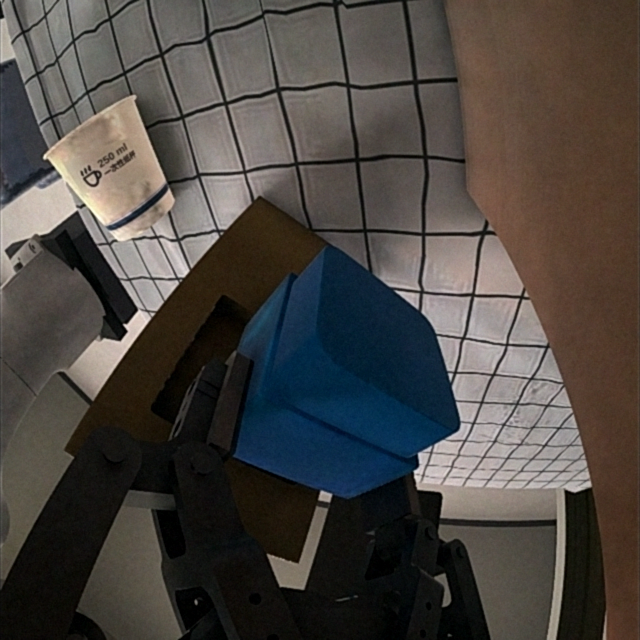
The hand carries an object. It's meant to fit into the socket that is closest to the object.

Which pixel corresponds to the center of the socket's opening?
(254, 385)

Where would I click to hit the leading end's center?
(293, 409)

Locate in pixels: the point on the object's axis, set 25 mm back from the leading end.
(331, 380)

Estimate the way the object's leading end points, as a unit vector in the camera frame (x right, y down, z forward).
[-0.61, 0.60, 0.51]

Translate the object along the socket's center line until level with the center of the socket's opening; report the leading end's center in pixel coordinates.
(283, 416)

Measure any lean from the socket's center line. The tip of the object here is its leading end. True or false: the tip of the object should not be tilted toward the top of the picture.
False

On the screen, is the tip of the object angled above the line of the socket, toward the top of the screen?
No

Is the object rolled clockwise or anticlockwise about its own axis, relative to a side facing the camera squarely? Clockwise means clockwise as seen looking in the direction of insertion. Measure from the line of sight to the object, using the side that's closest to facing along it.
Anticlockwise

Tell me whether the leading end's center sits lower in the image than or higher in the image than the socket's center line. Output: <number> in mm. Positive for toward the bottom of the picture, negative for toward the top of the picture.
12

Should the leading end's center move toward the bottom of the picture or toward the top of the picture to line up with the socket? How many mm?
Up, 12 mm

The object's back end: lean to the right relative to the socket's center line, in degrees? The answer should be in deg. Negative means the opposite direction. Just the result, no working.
7

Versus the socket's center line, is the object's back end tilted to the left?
No
